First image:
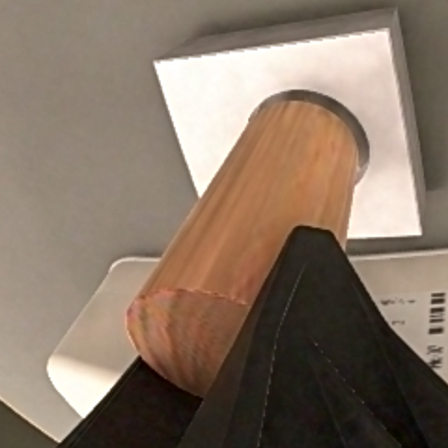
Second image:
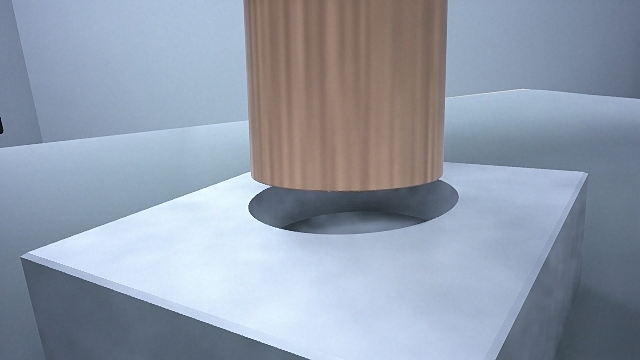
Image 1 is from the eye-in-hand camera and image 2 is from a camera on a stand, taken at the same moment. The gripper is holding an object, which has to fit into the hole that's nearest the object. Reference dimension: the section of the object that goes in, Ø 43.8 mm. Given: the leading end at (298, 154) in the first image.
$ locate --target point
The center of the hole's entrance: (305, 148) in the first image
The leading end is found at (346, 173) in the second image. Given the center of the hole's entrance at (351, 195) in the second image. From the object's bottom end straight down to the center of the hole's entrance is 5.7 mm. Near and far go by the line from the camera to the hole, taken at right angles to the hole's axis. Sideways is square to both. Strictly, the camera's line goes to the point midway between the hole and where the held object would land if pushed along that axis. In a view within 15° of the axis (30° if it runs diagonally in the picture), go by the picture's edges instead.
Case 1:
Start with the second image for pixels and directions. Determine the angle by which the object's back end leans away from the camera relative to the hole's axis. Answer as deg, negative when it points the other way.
5
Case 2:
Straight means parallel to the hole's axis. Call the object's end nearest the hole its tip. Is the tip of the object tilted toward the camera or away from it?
toward
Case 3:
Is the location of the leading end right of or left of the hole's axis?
Left
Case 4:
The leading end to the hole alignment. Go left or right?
Right
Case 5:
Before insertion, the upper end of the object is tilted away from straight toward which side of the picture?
Right
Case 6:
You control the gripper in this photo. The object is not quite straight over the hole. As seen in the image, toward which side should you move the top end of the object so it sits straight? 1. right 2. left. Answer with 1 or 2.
2
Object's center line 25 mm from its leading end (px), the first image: (284, 192)
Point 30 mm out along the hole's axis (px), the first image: (281, 193)
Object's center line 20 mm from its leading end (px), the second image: (345, 85)
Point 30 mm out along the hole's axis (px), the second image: (344, 65)
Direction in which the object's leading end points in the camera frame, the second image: [0.02, 0.98, 0.18]
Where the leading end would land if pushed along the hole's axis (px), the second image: (347, 196)
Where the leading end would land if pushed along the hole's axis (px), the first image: (303, 147)
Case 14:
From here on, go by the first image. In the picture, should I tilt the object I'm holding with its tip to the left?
No
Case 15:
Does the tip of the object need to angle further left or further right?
Further right
